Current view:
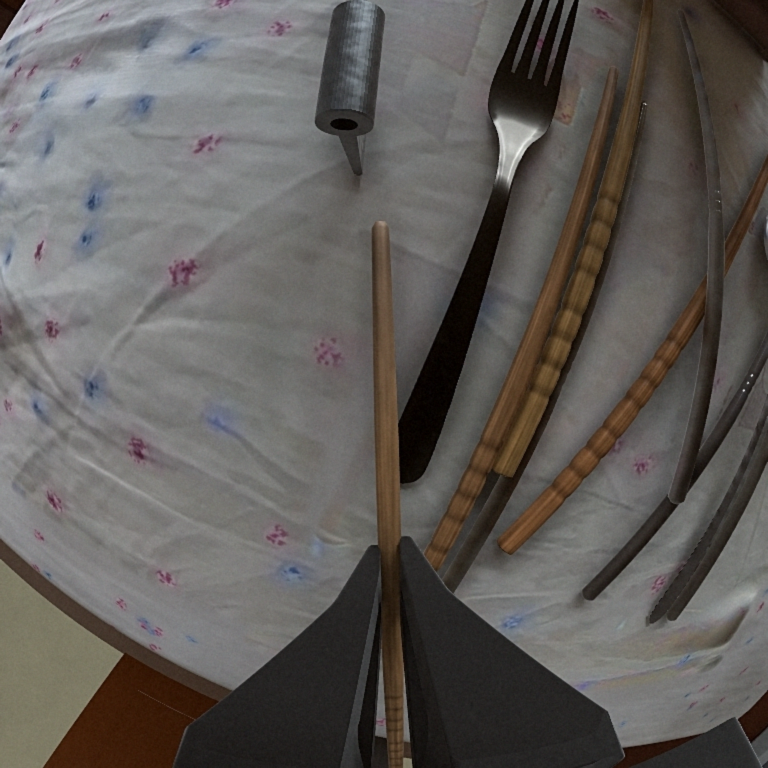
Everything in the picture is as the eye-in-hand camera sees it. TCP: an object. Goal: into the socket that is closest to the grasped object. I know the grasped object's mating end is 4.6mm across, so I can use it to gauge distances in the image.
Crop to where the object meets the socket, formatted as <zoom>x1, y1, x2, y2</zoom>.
<zoom>240, 60, 520, 340</zoom>
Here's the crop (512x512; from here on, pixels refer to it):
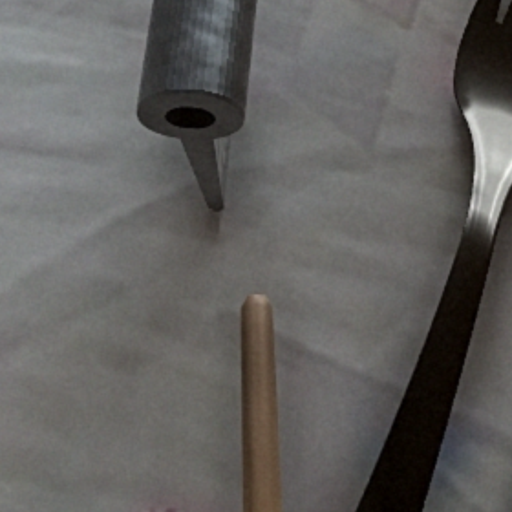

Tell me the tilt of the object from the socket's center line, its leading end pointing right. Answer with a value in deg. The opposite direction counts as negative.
-6

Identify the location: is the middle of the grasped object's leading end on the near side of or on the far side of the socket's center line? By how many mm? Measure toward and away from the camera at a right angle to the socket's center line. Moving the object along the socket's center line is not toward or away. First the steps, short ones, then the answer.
Leading end at [256, 296], socket at [190, 118]
Gap along the axis ≈ 23.2 mm
Pushed straight in, it lands at [269, 130]
Its miss has a component of 6.1 px to the far side
Scale that way ≈ 3.36 px/mm
Offset = 6.1 / 3.36 = 1.8 mm
Final answer: Far side, 1.8 mm
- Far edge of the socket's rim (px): [190, 128]
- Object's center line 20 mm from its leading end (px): [261, 457]
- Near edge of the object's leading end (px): [257, 293]
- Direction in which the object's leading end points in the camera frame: [-0.03, -0.98, -0.20]
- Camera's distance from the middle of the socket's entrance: 9.7 cm
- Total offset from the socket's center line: 10.2 mm
